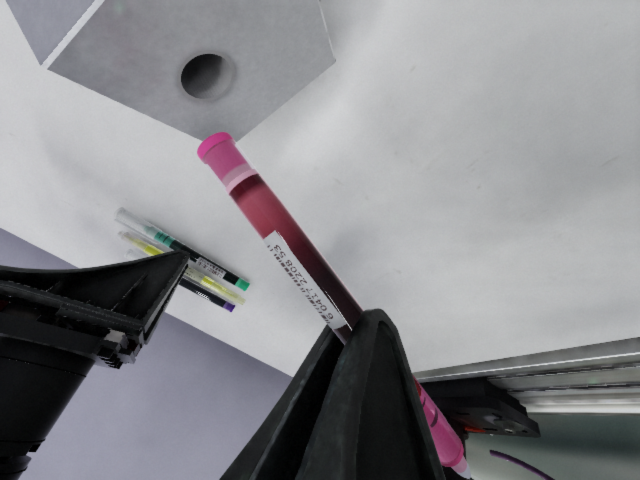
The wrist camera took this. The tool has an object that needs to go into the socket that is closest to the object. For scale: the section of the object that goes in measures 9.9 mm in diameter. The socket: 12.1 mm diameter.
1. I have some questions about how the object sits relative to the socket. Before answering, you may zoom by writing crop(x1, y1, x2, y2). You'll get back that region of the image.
crop(70, 0, 350, 280)
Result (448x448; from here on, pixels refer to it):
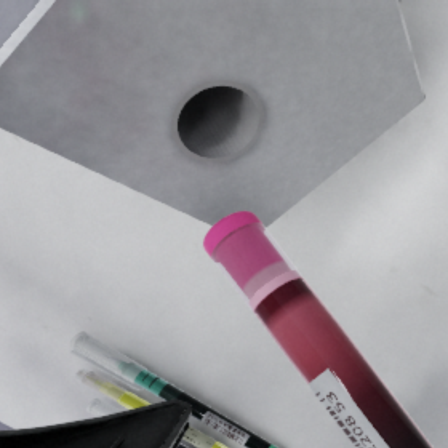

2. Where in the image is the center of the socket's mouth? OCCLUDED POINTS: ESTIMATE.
(220,125)

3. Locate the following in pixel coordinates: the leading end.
(228,229)

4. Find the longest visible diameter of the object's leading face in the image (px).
62 px

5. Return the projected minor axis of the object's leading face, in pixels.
28 px

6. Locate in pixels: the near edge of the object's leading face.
(219,217)

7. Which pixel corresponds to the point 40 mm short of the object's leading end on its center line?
(380,427)

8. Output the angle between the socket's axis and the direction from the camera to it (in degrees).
48°

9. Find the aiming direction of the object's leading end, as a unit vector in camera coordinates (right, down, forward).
[-0.60, -0.79, -0.11]

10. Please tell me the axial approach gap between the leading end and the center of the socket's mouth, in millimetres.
11.1 mm

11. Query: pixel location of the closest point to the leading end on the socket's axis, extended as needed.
(256,187)

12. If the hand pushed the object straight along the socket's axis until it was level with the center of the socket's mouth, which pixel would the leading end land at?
(195,172)

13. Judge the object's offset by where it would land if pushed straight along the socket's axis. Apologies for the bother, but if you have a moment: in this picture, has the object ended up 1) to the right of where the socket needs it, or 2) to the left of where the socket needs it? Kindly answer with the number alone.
2

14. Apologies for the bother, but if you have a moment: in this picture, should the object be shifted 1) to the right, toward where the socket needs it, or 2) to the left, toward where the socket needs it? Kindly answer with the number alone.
1

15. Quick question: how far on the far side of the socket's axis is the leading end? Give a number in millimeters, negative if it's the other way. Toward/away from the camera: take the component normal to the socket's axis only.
+6.0

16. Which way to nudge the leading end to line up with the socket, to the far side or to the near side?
near side

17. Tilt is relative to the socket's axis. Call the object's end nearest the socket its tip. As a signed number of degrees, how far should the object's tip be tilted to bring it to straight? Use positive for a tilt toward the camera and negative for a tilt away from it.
-9°

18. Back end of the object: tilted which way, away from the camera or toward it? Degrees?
Away from the camera, 9°

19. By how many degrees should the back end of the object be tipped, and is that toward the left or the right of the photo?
7°, toward the left.

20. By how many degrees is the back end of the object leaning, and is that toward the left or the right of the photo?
7°, toward the right.
